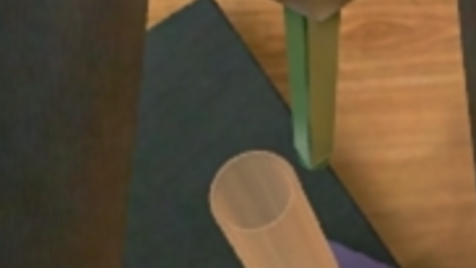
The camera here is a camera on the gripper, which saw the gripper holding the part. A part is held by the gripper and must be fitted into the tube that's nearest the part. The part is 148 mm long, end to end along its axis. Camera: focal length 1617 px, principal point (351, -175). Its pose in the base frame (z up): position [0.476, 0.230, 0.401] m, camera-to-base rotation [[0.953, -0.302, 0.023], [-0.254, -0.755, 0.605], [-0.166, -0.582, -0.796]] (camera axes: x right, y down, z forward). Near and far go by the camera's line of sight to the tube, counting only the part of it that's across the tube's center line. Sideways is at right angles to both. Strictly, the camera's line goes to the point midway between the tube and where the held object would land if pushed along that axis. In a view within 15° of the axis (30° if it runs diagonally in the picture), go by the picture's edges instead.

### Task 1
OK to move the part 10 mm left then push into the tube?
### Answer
Not yet. Swing the part's tail end 3 degrees left and 19 degrees away from the camera, pivoting on its bottom. Then make that move, and push it straight in.

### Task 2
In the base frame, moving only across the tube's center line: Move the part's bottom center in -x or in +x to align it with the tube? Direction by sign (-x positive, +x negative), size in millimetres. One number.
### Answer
10

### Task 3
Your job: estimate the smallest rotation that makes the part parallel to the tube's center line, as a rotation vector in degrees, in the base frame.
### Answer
[-18, -6, 0]

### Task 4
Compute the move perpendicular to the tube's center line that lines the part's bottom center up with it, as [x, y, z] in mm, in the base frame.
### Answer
[-9.6, -1.9, 0.0]

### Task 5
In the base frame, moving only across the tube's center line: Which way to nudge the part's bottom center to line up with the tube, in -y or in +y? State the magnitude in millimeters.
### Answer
-y, 2 mm

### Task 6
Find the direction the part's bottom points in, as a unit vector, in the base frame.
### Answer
[-0.10, 0.31, -0.95]

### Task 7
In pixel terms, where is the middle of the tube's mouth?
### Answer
(253, 192)

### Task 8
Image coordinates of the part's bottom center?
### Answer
(314, 155)

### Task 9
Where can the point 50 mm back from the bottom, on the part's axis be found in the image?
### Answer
(313, 85)

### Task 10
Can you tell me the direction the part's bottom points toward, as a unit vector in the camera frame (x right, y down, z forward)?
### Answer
[-0.02, 0.35, 0.94]

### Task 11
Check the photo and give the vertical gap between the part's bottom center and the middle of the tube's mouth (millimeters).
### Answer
1 mm

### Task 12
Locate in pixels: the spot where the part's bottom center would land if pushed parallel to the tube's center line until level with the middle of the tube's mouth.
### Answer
(315, 158)
